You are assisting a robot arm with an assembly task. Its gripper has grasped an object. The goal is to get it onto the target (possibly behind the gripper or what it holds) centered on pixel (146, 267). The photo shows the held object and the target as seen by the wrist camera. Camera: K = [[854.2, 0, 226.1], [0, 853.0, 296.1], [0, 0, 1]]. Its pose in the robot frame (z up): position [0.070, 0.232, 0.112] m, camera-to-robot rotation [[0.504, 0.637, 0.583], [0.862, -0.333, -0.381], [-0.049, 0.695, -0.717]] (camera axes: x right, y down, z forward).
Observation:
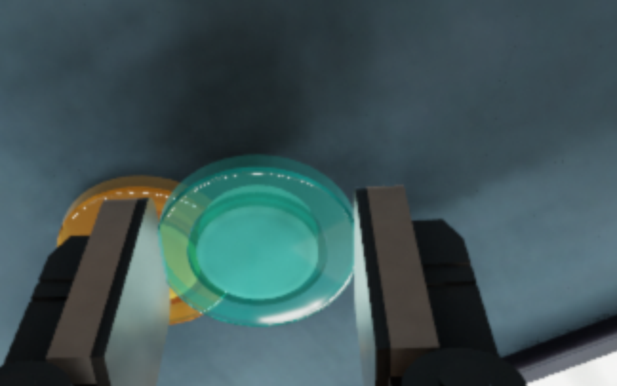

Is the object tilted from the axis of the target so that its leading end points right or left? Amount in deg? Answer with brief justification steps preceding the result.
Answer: Leading end at (257, 232)
10 mm back along its center line: (256, 275)
If it were straight, that would be at (256, 276)
The difference has a component of 0.1 px left
At about 6.89 px/mm, that's 0.1 / 6.89 = 0.0 mm
Its tail end leans asin(0.0 / 10) = 0° that way
=> 0°

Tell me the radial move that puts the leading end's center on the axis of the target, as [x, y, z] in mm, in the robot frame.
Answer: [0.8, -21.7, 0.0]

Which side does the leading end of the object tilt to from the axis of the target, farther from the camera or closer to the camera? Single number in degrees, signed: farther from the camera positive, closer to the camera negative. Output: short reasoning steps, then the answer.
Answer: Leading end at (257, 232)
10 mm back along its center line: (256, 275)
If it were straight, that would be at (256, 276)
The difference has a component of 1.0 px closer to the camera
At about 5.09 px/mm, that's 1.0 / 5.09 = 0.2 mm
Its tail end leans asin(0.2 / 10) = 1° that way, so its leading end points farther from the camera
=> 1

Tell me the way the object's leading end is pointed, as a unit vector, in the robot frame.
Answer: [0.02, -0.01, -1.00]

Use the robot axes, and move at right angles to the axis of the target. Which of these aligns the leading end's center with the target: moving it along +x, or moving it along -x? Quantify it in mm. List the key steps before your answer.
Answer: Move right ≈ -17.1 mm, along [0.59, 0.81, 0.00]
Move farther from the camera ≈ 13.5 mm, along [0.81, -0.59, 0.00]
x: -17.1 × 0.59 + 13.5 × 0.81 = 0.8 mm
=> +x, 0.8 mm

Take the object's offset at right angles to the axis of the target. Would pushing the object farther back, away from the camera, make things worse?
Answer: No

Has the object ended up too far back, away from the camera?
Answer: No

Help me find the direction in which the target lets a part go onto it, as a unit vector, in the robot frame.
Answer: [0.00, 0.00, -1.00]

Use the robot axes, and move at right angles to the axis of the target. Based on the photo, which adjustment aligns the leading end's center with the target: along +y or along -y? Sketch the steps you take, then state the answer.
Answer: Move right ≈ -17.1 mm, along [0.59, 0.81, 0.00]
Move farther from the camera ≈ 13.5 mm, along [0.81, -0.59, 0.00]
y: -17.1 × 0.81 + 13.5 × -0.59 = -21.8 mm
=> -y

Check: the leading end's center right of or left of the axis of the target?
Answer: Right

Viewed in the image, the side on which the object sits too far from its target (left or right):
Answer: Right
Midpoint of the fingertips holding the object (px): (255, 271)
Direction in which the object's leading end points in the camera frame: [0.05, -0.68, 0.73]
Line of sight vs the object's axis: 39°
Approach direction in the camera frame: [0.05, -0.70, 0.72]

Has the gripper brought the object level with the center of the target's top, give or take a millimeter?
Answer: No
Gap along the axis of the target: 4.0 mm
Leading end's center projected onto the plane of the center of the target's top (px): (258, 216)
